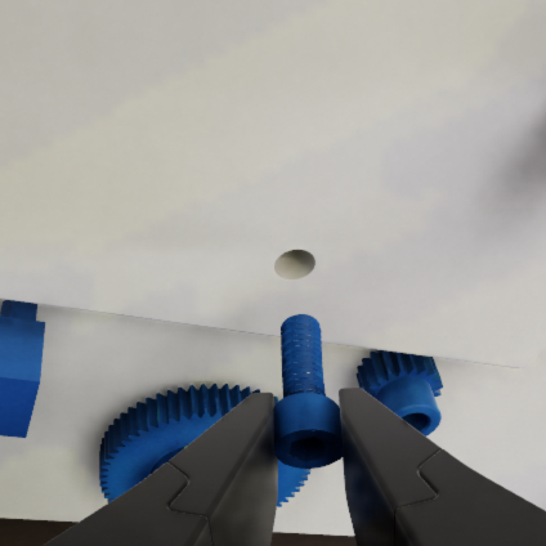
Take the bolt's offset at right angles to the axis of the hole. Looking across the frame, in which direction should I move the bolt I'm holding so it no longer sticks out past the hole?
To the right.

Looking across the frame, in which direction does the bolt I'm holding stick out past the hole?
To the left.

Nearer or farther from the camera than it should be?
nearer

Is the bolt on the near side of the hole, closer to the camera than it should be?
Yes

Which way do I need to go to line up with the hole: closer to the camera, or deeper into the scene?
Deeper into the scene.

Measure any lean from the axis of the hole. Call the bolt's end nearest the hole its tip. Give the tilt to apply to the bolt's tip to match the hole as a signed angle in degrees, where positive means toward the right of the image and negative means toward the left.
-7°

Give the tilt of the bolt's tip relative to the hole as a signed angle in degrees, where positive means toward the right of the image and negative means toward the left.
+7°

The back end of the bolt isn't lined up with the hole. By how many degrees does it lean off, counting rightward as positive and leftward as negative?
-7°
